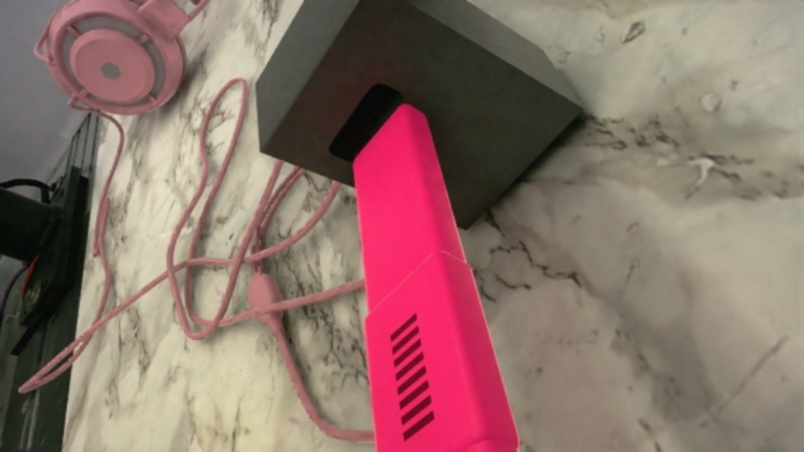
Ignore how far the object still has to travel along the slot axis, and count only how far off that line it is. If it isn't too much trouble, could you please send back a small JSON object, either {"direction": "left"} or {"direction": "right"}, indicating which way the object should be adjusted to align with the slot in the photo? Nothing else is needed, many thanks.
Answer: {"direction": "left"}
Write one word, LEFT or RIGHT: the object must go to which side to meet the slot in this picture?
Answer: LEFT
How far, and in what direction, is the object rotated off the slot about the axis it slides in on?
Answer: 3.6 degrees clockwise
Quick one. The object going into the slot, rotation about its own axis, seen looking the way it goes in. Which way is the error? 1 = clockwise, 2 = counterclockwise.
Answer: 1
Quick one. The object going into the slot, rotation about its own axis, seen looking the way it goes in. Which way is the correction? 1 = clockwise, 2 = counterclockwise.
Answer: 2
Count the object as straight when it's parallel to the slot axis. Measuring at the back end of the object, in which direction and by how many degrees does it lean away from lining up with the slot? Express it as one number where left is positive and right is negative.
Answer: +3.8°
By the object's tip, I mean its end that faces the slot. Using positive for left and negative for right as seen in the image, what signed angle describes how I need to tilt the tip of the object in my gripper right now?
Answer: 3.8°
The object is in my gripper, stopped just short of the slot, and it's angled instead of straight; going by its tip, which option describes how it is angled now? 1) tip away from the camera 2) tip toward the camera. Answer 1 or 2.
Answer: 1
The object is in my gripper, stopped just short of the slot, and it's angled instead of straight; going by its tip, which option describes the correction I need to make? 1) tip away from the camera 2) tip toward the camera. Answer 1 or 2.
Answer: 2
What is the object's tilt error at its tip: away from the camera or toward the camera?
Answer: The tip is off by 4.8° away from the camera.
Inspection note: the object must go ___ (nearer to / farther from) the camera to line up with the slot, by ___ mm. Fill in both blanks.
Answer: Nearer to, 3.5 mm
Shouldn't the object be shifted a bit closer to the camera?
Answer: Yes
